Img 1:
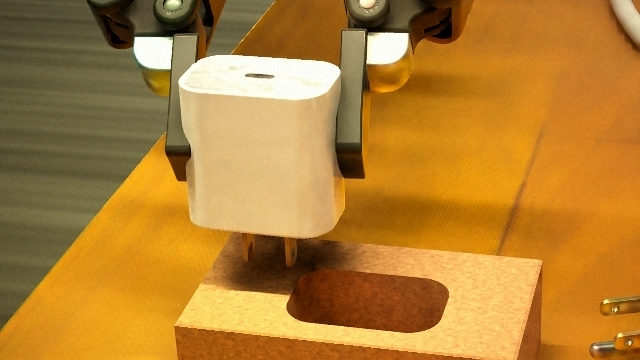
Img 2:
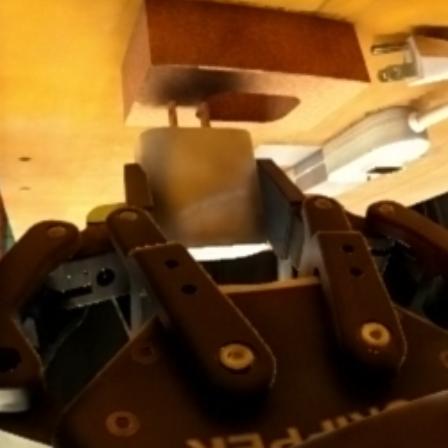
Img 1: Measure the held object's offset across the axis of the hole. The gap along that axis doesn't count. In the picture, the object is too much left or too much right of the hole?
Too much left

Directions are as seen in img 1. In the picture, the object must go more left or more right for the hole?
More right

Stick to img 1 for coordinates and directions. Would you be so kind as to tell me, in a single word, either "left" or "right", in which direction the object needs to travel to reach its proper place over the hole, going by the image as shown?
right

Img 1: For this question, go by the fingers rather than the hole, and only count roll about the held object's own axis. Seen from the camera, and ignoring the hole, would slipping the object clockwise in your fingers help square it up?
No

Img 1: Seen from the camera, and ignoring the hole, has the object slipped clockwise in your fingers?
Yes

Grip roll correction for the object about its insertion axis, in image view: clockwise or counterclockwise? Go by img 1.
counterclockwise

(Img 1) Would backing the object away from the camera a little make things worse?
Yes

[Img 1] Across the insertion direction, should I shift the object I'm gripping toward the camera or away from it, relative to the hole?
I should shift it toward the camera.

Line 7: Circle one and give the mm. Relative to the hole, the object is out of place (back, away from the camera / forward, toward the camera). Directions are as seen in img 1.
Back, away from the camera, 18 mm

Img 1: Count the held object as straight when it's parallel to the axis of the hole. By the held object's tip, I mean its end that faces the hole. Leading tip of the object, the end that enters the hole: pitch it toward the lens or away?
Away
